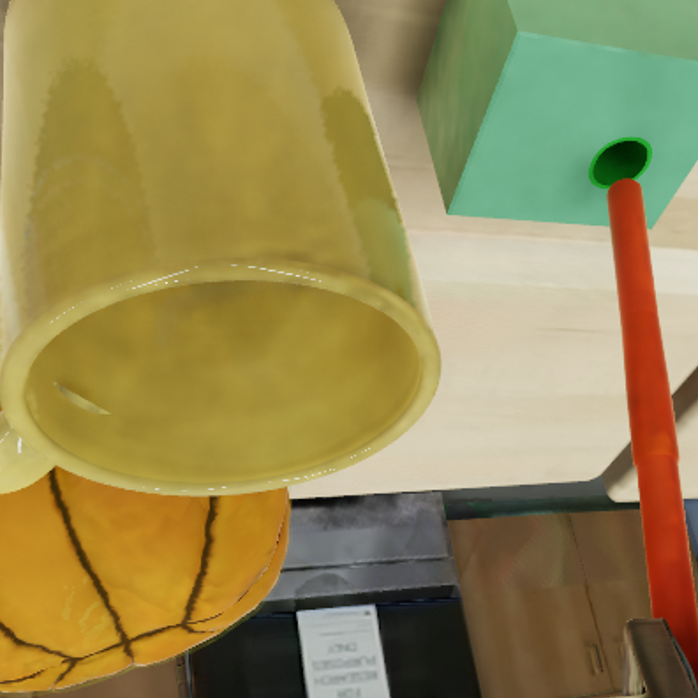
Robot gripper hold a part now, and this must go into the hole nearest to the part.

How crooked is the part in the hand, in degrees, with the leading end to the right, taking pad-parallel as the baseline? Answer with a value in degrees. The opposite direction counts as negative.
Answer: 0

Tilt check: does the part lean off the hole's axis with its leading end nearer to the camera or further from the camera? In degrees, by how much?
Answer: Further, 11°

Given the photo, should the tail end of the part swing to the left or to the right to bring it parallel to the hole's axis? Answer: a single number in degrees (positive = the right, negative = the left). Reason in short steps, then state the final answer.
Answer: Leading end at (624, 194)
50 mm back along its center line: (642, 343)
If it were straight, that would be at (682, 354)
The difference has a component of 33.4 px to the left
At about 4.33 px/mm, that's 33.4 / 4.33 = 7.7 mm
Its tail end leans asin(7.7 / 50) = 9° that way, so its leading end points to the right
Answer: 9
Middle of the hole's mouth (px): (620, 164)
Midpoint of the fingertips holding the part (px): (684, 664)
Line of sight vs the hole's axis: 50°
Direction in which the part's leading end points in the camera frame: [-0.03, -0.87, 0.50]
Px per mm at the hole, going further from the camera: 2.6
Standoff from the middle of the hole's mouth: 9.7 mm
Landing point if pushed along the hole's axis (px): (613, 166)
